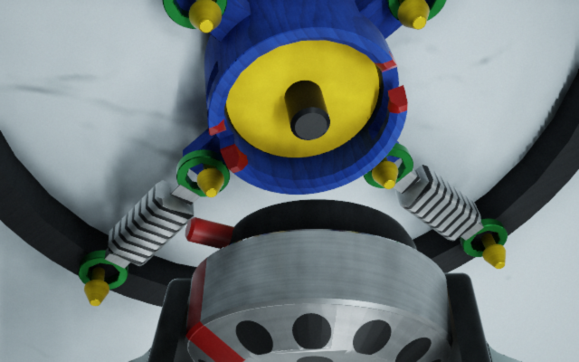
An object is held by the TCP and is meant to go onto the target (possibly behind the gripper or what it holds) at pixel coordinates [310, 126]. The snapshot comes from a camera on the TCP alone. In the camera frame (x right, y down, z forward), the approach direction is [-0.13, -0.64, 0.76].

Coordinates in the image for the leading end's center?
[318, 246]

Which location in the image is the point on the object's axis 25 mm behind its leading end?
[318, 338]

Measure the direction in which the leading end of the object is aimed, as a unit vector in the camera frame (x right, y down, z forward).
[0.03, -0.83, 0.55]

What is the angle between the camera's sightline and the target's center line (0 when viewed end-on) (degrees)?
37°

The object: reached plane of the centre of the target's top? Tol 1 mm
No

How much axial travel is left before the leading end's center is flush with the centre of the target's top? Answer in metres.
0.0406 m

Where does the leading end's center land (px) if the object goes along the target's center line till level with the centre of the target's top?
[297, 150]

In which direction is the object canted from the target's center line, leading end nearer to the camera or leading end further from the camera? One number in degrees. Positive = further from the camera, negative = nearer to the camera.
-14

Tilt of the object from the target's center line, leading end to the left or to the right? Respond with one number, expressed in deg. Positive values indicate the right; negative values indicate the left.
+12

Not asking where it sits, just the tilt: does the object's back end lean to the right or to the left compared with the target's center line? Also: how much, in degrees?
Left, 12°

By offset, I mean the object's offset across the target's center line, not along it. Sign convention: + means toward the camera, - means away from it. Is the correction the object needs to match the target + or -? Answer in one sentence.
The correction is +.

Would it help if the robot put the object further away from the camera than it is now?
No
